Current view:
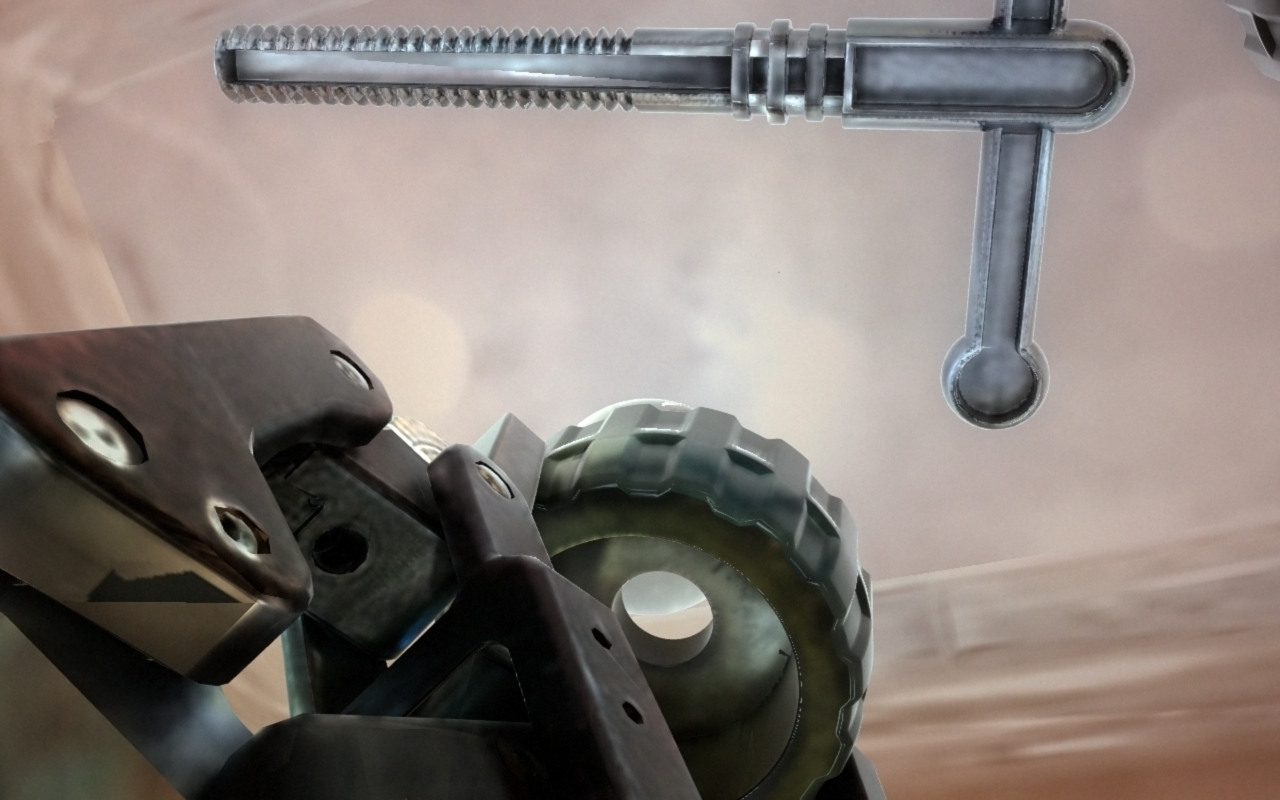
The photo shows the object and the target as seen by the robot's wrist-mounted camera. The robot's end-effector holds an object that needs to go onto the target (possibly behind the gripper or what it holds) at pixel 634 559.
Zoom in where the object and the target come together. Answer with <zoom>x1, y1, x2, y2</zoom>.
<zoom>430, 130, 1100, 800</zoom>
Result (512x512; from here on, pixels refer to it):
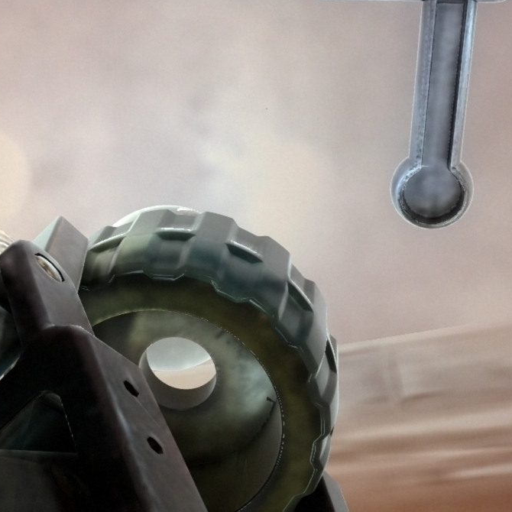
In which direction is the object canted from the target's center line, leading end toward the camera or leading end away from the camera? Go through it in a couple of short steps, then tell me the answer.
If it were straight, the object would be seen about 32° from end-on
It's seen about 25° from end-on
Its rear end leans 32 - 25 = 7° toward the camera, so its leading end points away from the camera
Answer: away
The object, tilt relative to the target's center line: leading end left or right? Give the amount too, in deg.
right, 3 degrees
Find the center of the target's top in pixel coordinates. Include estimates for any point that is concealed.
(155, 328)
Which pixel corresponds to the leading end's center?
(184, 352)
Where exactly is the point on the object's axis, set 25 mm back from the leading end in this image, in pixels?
(164, 411)
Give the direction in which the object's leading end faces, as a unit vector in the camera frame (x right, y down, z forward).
[0.16, -0.26, 0.95]
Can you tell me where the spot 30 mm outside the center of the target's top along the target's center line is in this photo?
(132, 412)
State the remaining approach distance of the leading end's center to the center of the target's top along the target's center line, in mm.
5.8 mm
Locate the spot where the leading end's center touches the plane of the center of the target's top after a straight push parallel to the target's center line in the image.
(187, 338)
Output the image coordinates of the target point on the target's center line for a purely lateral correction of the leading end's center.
(151, 342)
